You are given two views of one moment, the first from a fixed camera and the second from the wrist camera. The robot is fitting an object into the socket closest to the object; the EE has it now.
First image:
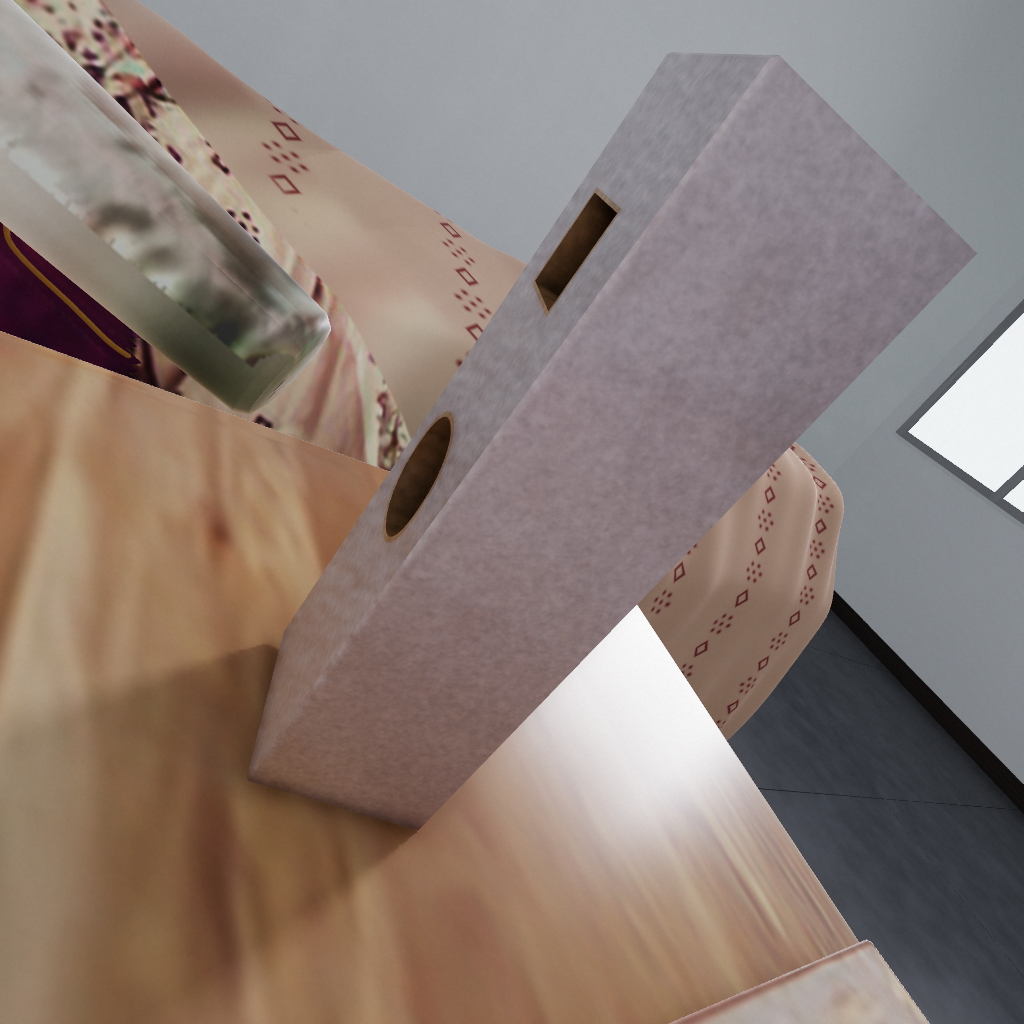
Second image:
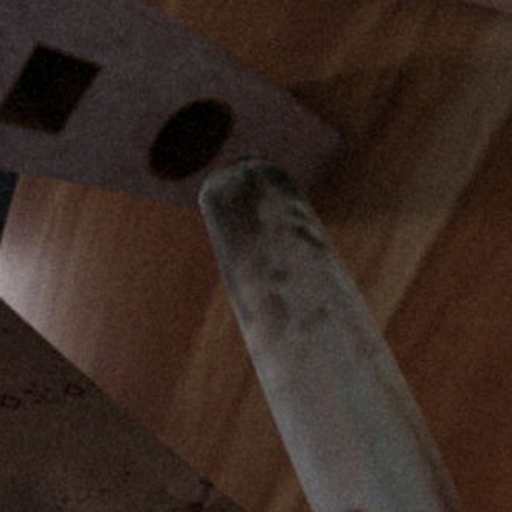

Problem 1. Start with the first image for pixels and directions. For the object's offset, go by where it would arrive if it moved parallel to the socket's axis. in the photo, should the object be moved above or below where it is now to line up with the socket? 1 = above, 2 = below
2
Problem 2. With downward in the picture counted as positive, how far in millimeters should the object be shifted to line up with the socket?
+6 mm
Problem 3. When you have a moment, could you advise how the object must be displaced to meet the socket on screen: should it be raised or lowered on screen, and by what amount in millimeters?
Lowered, 6 mm
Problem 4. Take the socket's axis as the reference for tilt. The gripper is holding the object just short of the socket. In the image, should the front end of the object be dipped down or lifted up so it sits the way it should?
up
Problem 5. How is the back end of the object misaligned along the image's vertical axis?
Tilted up
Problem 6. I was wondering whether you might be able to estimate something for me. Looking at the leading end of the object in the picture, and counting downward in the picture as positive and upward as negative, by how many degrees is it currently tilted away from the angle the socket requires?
+15°
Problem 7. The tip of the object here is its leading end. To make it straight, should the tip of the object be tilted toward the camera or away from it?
The tip should be tilted 7° away from the camera.
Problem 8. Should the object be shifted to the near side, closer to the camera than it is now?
No
